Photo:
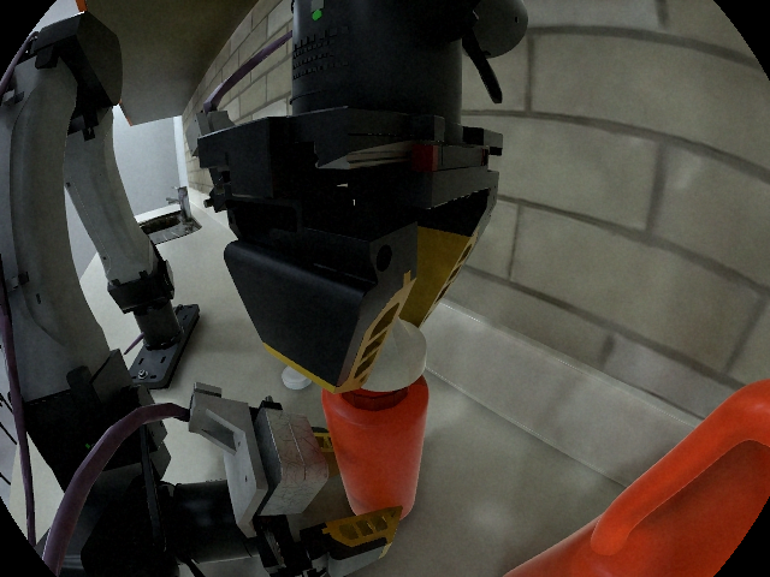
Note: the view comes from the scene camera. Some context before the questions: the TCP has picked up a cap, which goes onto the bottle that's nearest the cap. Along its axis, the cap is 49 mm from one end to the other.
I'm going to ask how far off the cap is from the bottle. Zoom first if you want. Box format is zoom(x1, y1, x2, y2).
zoom(300, 290, 480, 470)
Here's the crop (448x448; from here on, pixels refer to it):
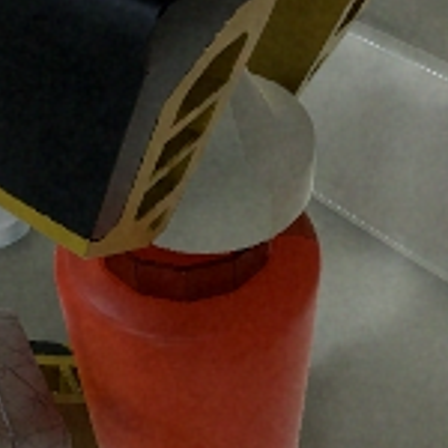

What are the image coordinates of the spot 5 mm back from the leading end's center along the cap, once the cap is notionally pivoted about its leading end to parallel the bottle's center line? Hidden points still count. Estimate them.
(206, 158)

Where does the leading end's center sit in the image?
(206, 178)

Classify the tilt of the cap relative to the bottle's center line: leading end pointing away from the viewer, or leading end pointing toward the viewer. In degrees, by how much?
2° away

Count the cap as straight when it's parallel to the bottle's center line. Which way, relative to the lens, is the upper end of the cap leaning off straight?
Toward the lens

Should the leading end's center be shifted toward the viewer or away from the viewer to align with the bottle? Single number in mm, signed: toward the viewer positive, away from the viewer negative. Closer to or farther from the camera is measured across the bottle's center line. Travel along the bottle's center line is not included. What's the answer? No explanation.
3

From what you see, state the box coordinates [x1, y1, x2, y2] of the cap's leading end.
[100, 113, 312, 257]

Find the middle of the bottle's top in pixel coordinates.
(184, 202)

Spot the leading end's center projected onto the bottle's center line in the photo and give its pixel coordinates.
(183, 189)

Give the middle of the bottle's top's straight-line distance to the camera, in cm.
14.3 cm

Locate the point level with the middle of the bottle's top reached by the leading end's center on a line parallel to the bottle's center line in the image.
(206, 191)

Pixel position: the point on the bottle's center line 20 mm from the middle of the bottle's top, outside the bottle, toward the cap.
(180, 118)

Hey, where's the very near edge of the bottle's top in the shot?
(185, 270)

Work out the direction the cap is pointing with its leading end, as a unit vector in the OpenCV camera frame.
[0.02, 0.87, 0.48]
